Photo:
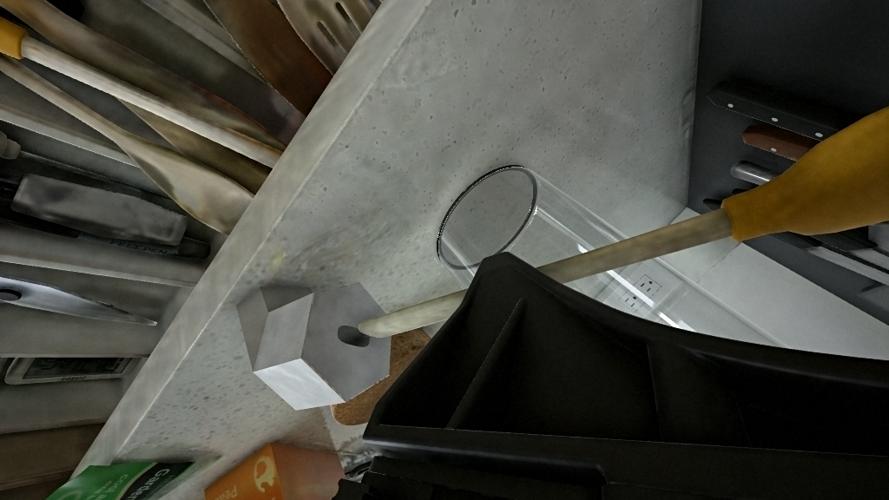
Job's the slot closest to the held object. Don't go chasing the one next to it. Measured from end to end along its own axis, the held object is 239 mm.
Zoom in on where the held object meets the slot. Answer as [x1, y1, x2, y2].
[270, 220, 480, 430]
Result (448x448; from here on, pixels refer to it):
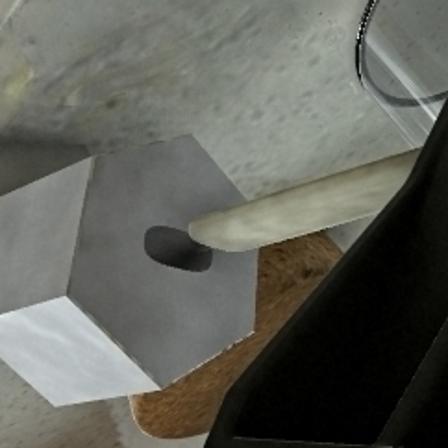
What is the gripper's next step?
It's lined up and straight, so push it straight in.
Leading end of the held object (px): [212, 237]
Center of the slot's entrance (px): [179, 249]
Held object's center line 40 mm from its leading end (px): [339, 198]
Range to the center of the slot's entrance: 18.8 cm
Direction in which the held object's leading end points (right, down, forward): [-0.79, 0.33, 0.52]
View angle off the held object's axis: 42°
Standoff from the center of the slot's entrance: 12 mm
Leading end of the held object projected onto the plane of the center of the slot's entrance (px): [178, 247]
